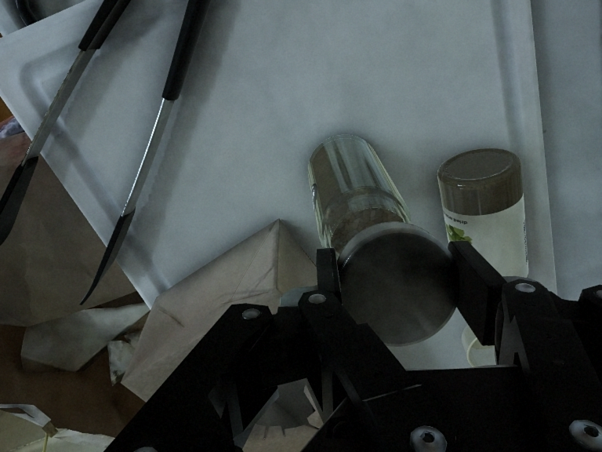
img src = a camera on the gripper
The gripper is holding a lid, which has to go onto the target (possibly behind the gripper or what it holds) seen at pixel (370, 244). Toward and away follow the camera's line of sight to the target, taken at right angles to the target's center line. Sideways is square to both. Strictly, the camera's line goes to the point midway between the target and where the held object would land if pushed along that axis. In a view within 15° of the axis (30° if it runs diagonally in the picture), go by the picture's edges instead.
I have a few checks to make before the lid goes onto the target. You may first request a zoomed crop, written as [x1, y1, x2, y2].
[260, 120, 490, 350]
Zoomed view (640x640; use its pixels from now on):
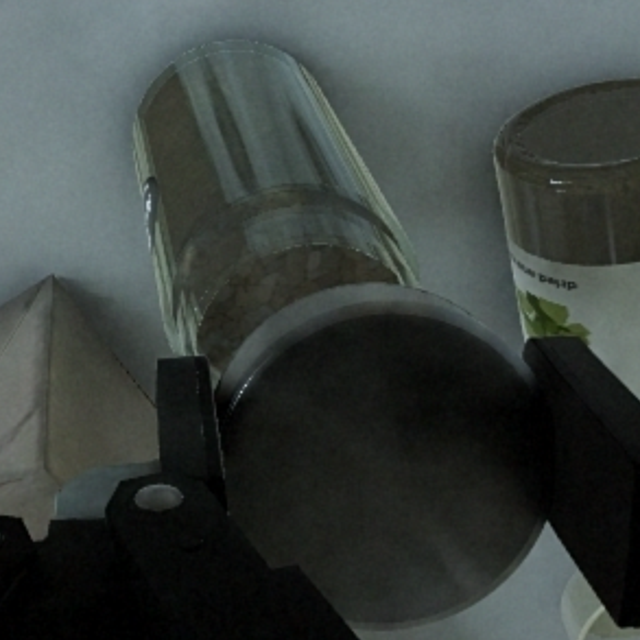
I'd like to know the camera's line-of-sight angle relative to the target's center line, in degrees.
33.6
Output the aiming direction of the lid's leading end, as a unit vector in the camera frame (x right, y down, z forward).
[0.01, -0.18, 0.98]
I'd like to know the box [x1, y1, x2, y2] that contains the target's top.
[184, 235, 430, 446]
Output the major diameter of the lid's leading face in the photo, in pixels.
328
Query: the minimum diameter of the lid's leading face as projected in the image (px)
308
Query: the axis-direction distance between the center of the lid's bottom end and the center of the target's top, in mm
26
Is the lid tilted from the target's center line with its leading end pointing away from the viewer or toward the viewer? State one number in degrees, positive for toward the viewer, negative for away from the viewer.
-18.7
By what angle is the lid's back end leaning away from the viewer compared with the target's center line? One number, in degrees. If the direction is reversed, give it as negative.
-18.7
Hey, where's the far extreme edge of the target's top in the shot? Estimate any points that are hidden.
x=343, y=438
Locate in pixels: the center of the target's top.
x=307, y=345
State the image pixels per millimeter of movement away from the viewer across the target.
5.3
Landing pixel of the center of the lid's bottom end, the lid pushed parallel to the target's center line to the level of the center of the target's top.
x=327, y=341
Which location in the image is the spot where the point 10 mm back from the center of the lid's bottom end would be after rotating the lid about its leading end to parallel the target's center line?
x=384, y=486
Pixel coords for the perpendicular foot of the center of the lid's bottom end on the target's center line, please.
x=344, y=445
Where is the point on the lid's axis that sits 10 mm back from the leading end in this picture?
x=381, y=464
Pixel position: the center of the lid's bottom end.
x=366, y=441
